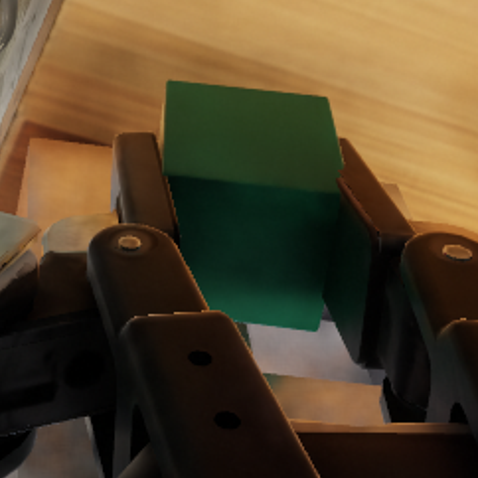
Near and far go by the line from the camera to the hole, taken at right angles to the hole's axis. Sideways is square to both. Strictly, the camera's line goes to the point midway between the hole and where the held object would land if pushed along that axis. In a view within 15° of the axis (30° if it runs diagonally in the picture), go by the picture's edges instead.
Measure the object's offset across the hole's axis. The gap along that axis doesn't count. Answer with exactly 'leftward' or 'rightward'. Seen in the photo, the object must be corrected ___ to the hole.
rightward
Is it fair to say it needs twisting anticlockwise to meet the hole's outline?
Yes
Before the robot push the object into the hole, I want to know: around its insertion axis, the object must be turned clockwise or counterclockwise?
Counterclockwise
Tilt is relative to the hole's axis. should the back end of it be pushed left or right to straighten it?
right
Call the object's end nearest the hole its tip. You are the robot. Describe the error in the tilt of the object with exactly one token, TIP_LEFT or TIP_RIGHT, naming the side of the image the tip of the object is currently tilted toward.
TIP_RIGHT
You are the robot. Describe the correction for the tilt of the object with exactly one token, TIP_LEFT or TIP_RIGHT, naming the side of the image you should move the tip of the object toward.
TIP_LEFT
